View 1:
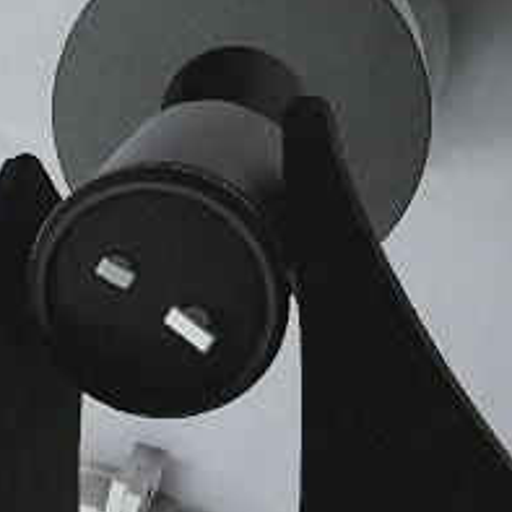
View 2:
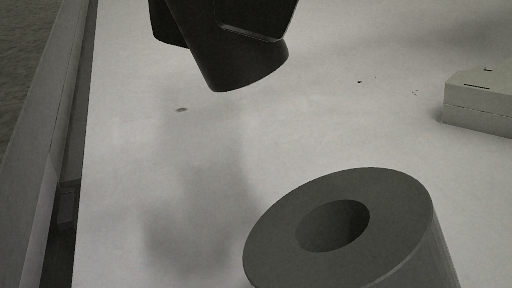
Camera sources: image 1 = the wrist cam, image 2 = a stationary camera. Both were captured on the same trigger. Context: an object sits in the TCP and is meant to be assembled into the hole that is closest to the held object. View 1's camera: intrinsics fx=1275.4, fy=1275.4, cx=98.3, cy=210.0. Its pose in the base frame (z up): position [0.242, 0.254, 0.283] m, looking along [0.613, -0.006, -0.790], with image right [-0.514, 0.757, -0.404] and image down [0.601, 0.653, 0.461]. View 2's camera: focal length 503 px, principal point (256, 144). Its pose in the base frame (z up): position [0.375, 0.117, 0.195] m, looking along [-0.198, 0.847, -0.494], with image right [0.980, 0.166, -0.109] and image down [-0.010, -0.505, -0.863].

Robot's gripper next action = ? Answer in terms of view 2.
Shift the object 3.7 mm right and 3.1 mm to the near side. Then slide it straight in.
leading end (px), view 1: (212, 196)
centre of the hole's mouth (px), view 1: (235, 122)
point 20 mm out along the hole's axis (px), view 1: (221, 144)
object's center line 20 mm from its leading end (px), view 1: (189, 236)
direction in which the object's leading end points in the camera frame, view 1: [0.23, -0.26, 0.94]
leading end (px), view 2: (250, 72)
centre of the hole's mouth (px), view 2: (331, 224)
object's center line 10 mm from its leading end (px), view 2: (237, 43)
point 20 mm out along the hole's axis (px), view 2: (311, 180)
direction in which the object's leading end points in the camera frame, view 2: [0.40, 0.82, 0.41]
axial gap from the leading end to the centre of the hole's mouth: 63.4 mm
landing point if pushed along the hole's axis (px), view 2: (320, 224)
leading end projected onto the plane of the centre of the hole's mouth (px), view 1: (258, 110)
